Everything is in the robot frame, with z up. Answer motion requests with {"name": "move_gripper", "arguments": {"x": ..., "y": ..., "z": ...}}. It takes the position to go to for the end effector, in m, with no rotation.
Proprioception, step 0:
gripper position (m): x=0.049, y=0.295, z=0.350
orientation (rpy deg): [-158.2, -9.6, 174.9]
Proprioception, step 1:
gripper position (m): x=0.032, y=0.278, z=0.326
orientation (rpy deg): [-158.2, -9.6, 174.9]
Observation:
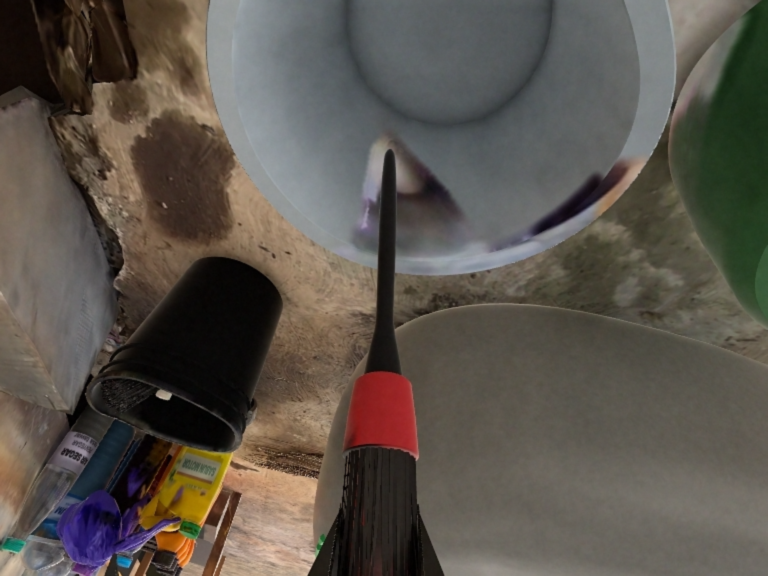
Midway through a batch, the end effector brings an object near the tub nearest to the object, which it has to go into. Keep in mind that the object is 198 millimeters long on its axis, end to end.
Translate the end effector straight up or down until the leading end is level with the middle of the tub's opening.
{"name": "move_gripper", "arguments": {"x": 0.032, "y": 0.278, "z": 0.309}}
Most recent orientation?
[-158.2, -9.6, 174.9]
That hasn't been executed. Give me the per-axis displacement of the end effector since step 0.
x=-0.017, y=-0.017, z=-0.024
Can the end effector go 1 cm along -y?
{"name": "move_gripper", "arguments": {"x": 0.032, "y": 0.268, "z": 0.326}}
